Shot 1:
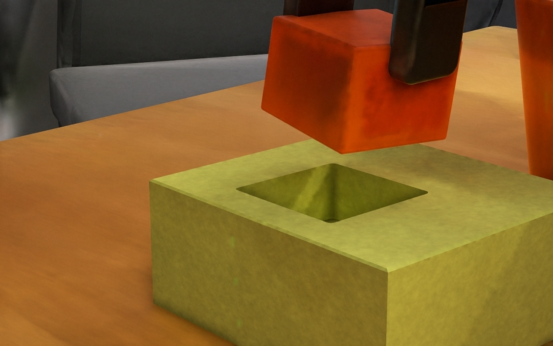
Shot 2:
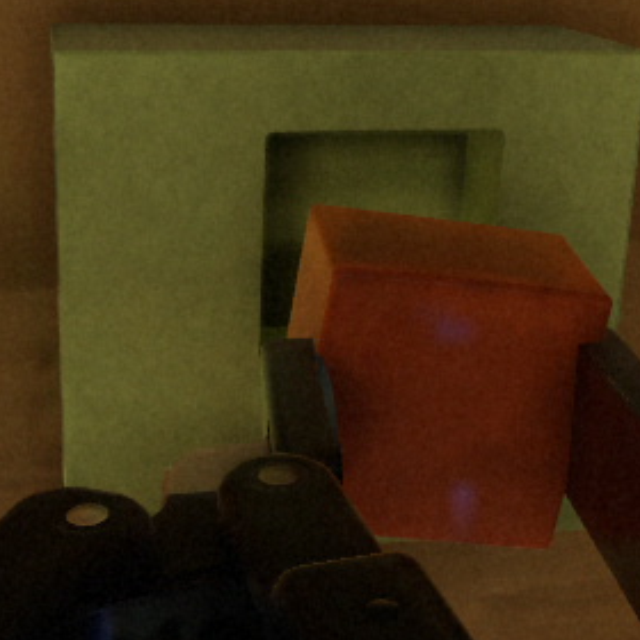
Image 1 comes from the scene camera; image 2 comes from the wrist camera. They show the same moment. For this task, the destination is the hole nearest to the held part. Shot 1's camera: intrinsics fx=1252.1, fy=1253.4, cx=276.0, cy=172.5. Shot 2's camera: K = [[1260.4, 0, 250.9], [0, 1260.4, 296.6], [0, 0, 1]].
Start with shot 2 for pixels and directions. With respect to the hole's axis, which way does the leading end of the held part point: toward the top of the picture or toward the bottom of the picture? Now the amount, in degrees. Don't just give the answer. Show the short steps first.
Leading end at (413, 334)
20 mm back along its center line: (438, 390)
If it were straight, that would be at (456, 384)
The difference has a component of 4.9 px toward the bottom of the picture
At about 6.98 px/mm, that's 4.9 / 6.98 = 0.7 mm
Its rear end leans asin(0.7 / 20) = 2° that way, so its leading end points toward the top of the picture
Answer: 2° up
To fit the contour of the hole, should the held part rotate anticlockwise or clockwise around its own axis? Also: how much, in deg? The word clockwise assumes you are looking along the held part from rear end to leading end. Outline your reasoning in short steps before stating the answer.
Across its leading end, its midline runs from (288, 319) to (536, 349)
Matched to the hole, that would run from (287, 333) to (539, 335)
So it's rolled about 7° clockwise
Answer: 7° anticlockwise
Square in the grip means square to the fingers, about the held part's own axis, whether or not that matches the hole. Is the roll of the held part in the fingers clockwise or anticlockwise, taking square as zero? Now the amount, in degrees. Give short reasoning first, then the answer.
Across its leading end, its midline runs from (288, 319) to (536, 349)
Square in the fingers, that would run from (287, 339) to (539, 329)
So it's rolled about 10° clockwise
Answer: 10° clockwise
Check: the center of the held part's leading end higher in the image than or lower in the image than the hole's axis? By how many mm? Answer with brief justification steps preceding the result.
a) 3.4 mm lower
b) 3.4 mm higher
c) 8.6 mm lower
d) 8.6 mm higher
Leading end at (413, 334), hole at (380, 248)
Gap along the axis ≈ 16.7 mm
Pushed straight in, it lands at (384, 299)
Its miss has a component of 51.8 px toward the bottom of the picture
Scale that way ≈ 6.01 px/mm
Offset = 51.8 / 6.01 = 8.6 mm
Answer: c
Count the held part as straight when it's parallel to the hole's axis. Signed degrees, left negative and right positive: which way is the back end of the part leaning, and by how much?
-7°
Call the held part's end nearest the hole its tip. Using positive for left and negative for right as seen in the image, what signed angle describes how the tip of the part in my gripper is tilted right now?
-7°
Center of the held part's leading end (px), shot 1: (352, 125)
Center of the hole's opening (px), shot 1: (331, 190)
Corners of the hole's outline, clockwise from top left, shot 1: (233, 188), (332, 161), (430, 192), (330, 224)
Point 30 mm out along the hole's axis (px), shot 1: (332, 83)
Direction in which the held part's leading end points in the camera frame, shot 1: [-0.11, 0.93, 0.36]
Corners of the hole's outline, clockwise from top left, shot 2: (264, 130), (505, 128), (486, 354), (258, 363)
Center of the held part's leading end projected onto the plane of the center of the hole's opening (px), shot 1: (351, 183)
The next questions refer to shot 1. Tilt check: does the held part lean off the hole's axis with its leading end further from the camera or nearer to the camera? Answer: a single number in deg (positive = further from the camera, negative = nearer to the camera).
3
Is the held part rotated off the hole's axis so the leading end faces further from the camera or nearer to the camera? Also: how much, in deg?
3° further
